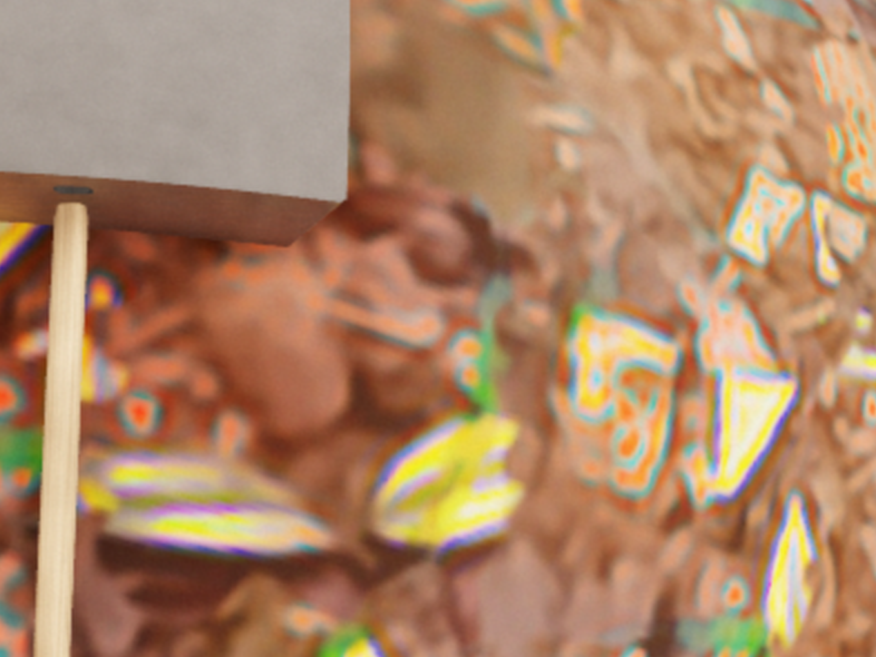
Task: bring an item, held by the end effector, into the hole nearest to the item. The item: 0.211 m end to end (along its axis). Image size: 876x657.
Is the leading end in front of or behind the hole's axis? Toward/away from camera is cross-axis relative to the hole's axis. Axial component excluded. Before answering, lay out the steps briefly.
Leading end at (71, 207), hole at (73, 190)
Gap along the axis ≈ 0.8 mm
Pushed straight in, it lands at (72, 201)
Its miss has a component of 11.8 px away from the viewer
Scale that way ≈ 1.52 px/mm
Offset = 11.8 / 1.52 = 7.8 mm
Answer: behind

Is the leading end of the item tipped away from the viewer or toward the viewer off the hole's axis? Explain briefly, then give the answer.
If it were straight, the item would be seen about 77° from end-on
It's seen about 72° from end-on
Its rear end leans 77 - 72 = 5° toward the viewer, so its leading end points away from the viewer
Answer: away

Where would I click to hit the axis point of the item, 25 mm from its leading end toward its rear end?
(64, 366)

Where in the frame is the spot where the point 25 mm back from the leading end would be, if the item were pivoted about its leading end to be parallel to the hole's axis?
(59, 367)
